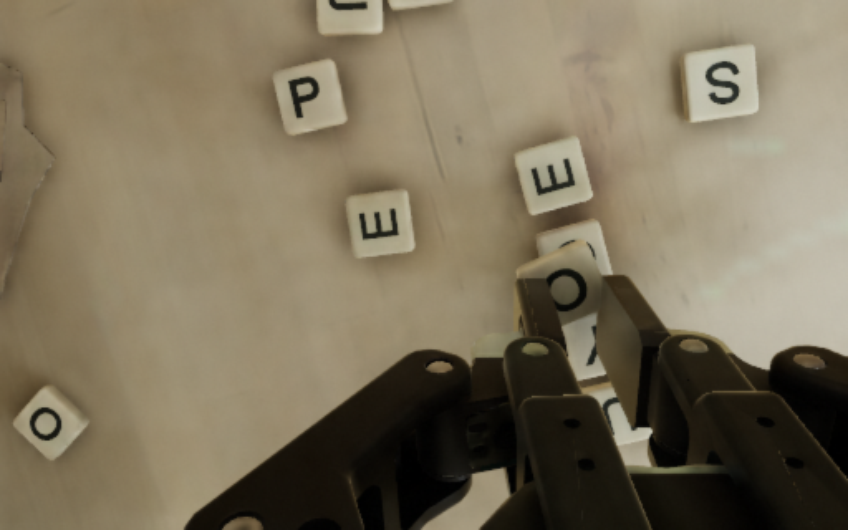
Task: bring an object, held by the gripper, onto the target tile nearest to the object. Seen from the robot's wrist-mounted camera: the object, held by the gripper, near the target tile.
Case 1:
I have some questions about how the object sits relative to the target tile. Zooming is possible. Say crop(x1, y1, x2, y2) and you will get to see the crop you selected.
crop(440, 150, 660, 370)
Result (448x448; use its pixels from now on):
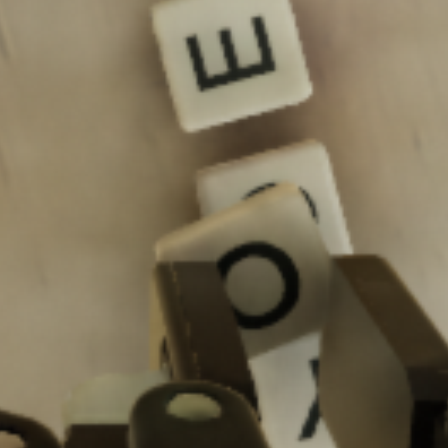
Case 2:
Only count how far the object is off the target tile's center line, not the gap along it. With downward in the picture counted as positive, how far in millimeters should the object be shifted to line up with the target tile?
-3 mm
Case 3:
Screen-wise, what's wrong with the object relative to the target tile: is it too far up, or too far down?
It's too far down on the screen.
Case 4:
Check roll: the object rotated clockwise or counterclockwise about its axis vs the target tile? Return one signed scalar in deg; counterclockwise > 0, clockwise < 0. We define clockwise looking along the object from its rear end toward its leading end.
10
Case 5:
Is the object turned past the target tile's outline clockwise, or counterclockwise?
counterclockwise
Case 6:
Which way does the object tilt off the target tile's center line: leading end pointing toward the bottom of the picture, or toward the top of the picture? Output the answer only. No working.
Up
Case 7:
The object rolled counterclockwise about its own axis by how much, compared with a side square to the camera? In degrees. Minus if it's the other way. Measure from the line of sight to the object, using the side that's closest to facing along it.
-3
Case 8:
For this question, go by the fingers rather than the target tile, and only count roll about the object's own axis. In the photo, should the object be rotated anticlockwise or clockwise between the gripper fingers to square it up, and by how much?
It should be rotated 25° clockwise between the fingers.
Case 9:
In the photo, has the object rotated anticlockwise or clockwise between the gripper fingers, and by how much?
It has rotated 25° anticlockwise between the fingers.
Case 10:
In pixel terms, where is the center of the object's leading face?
x=249, y=271
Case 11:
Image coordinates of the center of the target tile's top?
x=274, y=220
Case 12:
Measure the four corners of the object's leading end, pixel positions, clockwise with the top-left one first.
x=150, y=241, x=293, y=175, x=347, y=301, x=209, y=362
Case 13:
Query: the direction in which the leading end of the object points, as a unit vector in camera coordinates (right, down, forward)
[-0.02, -0.38, 0.93]
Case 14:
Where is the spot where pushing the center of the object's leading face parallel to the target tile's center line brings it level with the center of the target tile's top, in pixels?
x=233, y=242
